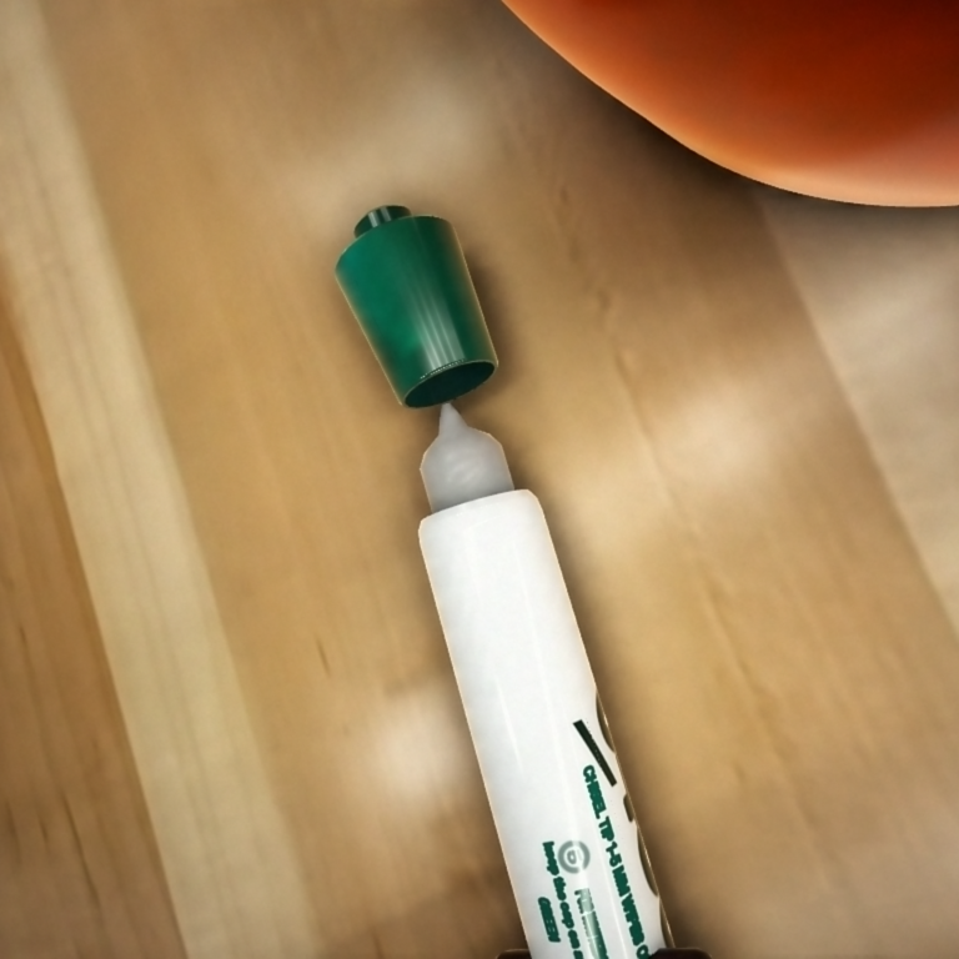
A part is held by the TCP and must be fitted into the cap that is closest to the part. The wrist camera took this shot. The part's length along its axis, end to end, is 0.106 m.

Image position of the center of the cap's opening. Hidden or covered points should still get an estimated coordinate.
(450, 385)
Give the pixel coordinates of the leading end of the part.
(446, 404)
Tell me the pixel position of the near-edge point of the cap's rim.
(444, 370)
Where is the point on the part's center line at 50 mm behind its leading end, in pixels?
(549, 761)
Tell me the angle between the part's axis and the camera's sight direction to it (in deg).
76 degrees
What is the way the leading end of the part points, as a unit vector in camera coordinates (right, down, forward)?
[-0.28, -0.95, 0.14]
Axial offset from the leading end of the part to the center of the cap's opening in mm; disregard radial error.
3.0 mm
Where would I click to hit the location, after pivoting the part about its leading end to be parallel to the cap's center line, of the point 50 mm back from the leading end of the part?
(589, 751)
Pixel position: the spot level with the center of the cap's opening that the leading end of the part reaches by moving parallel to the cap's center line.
(438, 385)
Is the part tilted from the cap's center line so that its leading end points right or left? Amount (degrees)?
right, 6 degrees
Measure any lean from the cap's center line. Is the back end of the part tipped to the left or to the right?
left
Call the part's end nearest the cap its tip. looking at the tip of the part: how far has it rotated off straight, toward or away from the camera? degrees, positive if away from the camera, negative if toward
-2°
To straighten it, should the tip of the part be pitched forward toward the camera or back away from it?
The tip should be pitched back away from the camera.
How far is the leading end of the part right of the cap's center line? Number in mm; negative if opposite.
-1.6
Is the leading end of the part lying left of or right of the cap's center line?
left
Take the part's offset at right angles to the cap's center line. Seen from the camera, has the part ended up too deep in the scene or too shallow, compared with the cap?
Too shallow
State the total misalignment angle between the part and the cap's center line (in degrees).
7 degrees
